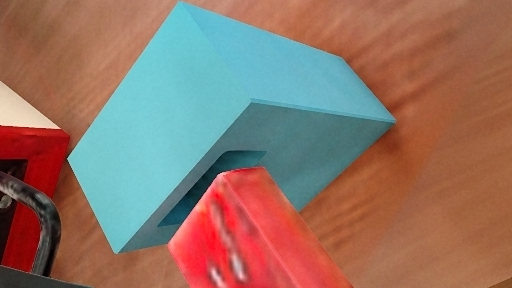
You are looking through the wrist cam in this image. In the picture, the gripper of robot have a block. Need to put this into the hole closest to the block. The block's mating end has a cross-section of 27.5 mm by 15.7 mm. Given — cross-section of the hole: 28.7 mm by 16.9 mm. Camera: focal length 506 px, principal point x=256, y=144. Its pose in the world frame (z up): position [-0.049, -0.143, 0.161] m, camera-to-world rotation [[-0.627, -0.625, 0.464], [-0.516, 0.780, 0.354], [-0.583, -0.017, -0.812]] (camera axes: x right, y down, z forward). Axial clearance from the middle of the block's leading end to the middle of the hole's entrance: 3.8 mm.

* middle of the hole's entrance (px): x=212, y=188
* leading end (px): x=213, y=204
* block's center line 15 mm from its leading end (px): x=246, y=255
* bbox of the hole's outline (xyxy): [155, 150, 268, 227]
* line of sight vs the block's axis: 67.3°
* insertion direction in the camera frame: [-0.53, -0.75, 0.40]
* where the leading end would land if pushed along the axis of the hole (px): x=205, y=192
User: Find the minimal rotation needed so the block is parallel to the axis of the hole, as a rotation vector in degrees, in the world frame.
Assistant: [0, -1, -2]
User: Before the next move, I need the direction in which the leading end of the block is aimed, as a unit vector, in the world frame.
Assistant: [0.99, -0.13, -0.02]
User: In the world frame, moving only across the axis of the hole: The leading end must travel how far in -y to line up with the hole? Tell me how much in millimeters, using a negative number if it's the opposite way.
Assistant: +1
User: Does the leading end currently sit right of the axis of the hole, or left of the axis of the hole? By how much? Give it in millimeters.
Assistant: 2 mm left
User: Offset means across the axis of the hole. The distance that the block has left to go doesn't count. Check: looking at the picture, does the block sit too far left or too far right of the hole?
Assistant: Too far left
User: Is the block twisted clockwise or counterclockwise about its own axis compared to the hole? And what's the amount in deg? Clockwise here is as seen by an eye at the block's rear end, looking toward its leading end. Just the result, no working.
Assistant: 7.3° counterclockwise
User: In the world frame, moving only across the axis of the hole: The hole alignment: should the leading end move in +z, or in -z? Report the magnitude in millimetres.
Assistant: 1 mm -z
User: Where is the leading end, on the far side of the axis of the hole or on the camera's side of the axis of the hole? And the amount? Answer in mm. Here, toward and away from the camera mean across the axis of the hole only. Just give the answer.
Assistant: 0 mm
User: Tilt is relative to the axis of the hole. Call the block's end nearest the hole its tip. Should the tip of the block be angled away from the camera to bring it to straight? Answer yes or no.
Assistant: no
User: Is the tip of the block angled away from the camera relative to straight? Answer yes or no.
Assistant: yes
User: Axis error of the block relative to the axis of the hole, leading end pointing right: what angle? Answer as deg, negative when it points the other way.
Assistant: -1.3
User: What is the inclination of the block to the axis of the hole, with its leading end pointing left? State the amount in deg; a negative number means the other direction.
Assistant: +1.3
